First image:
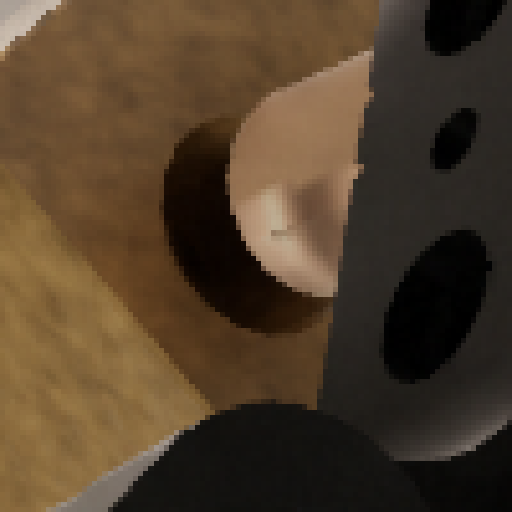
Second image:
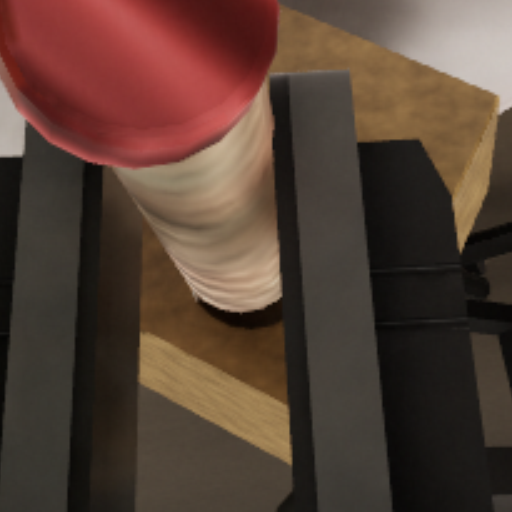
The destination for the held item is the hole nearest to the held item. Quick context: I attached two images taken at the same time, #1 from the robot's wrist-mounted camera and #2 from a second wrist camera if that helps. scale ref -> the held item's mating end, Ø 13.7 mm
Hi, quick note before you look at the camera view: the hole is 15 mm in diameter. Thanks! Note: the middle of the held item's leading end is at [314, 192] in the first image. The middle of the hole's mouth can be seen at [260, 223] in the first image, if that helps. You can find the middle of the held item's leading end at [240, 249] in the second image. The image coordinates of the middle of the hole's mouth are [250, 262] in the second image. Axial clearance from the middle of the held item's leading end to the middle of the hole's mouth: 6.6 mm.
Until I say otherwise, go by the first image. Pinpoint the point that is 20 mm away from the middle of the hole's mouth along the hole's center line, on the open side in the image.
[462, 108]
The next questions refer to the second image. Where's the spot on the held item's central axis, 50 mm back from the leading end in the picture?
[192, 134]
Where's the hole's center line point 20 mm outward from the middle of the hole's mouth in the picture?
[235, 200]
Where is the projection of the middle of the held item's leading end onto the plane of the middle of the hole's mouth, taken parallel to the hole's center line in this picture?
[245, 268]
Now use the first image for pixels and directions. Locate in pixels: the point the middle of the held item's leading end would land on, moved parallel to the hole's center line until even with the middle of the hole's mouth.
[251, 228]
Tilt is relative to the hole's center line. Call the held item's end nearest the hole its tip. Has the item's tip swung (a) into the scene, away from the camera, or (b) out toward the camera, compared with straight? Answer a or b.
a
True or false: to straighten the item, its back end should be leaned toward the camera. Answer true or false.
false
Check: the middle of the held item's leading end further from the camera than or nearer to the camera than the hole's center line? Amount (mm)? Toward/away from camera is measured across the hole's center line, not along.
nearer, 0.9 mm
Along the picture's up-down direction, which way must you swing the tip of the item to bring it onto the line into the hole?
Downward
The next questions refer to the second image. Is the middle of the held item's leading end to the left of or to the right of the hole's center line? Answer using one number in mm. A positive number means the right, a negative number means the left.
-0.7
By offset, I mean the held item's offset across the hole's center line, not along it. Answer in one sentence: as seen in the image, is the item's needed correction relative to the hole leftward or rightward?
Its needed correction is rightward.
